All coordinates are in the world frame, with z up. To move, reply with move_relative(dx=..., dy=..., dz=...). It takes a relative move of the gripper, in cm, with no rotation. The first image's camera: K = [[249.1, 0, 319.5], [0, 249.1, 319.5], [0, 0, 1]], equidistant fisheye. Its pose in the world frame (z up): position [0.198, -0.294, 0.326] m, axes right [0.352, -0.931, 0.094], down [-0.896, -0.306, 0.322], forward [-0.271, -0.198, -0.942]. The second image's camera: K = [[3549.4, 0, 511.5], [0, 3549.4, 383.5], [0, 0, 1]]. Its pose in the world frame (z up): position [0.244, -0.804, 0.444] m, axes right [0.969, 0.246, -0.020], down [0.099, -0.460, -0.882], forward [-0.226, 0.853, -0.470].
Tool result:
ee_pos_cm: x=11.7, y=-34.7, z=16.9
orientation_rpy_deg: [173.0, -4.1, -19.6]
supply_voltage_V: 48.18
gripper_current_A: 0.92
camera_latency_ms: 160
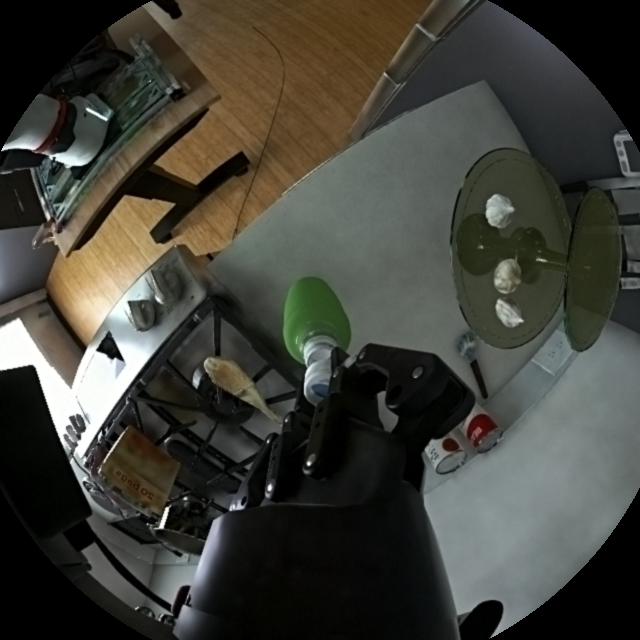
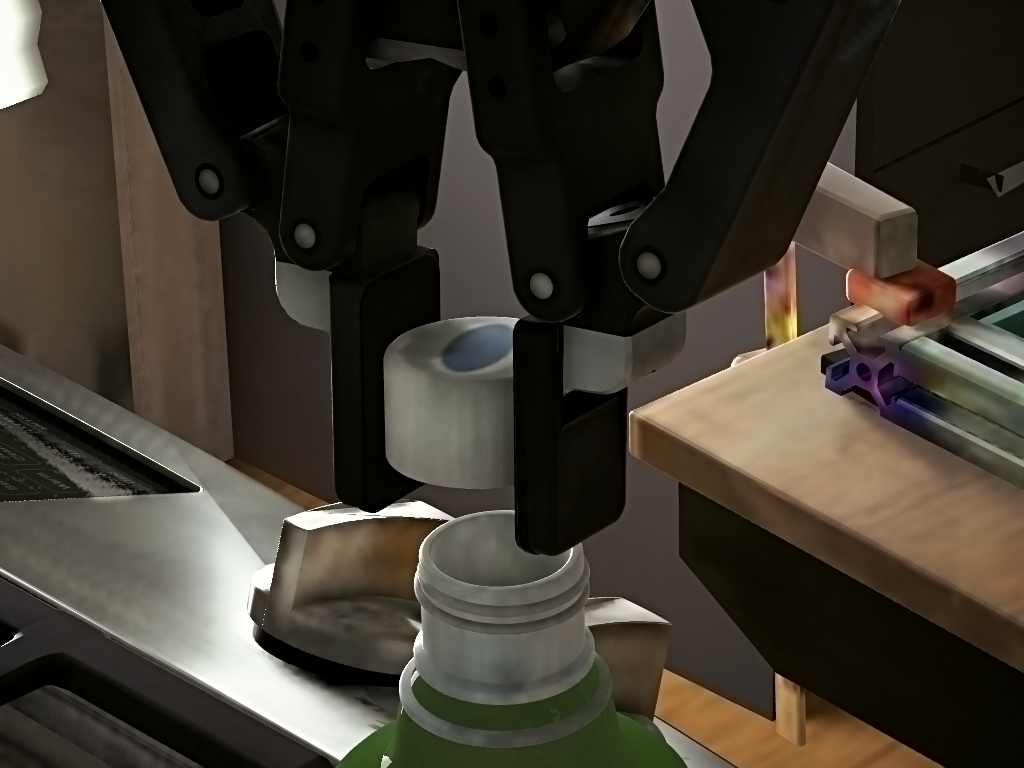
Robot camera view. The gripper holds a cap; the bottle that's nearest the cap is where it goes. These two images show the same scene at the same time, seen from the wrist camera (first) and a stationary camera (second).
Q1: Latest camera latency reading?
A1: 160 ms

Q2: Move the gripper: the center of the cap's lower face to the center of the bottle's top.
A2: move_relative(dx=0.2, dy=0.1, dz=-1.8)

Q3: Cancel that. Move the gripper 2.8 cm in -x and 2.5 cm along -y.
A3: move_relative(dx=-2.8, dy=-2.5, dz=0.0)
